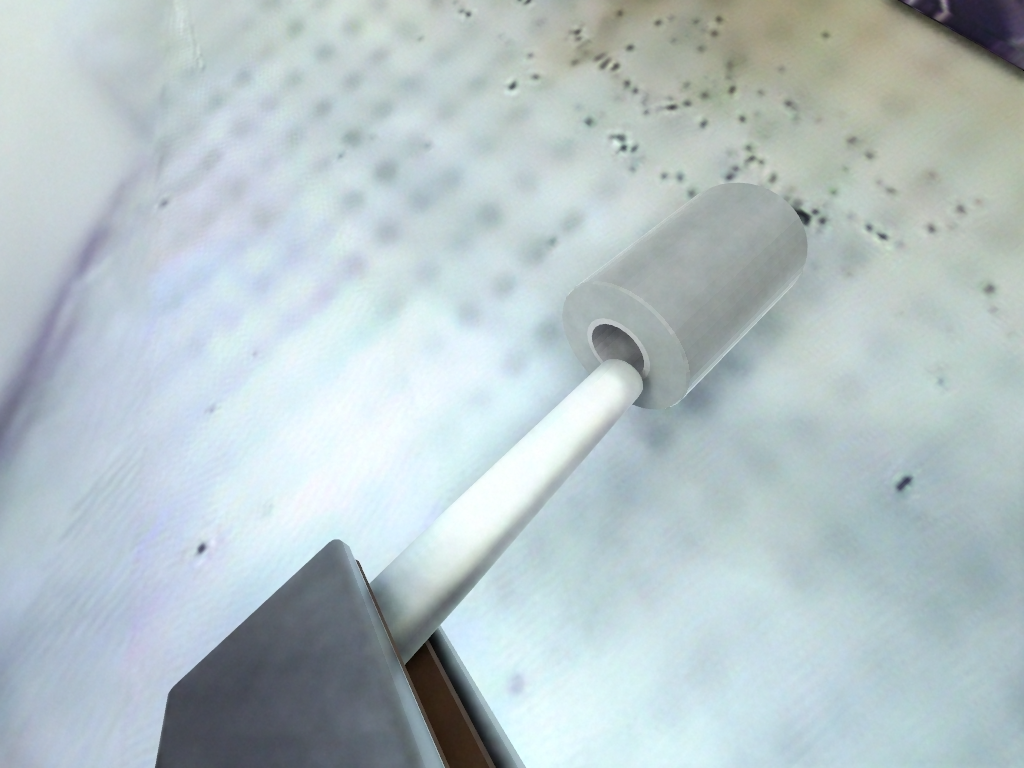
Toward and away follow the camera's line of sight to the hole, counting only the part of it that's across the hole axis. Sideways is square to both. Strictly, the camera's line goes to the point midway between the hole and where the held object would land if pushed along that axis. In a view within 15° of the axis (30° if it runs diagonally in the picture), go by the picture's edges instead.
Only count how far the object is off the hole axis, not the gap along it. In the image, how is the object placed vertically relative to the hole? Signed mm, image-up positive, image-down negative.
-4.8 mm
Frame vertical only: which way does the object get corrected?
Toward the top
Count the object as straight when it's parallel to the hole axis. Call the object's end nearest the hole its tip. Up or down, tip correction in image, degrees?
Down 3°
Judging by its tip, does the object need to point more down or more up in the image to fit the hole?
down
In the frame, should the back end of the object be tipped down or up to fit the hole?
up
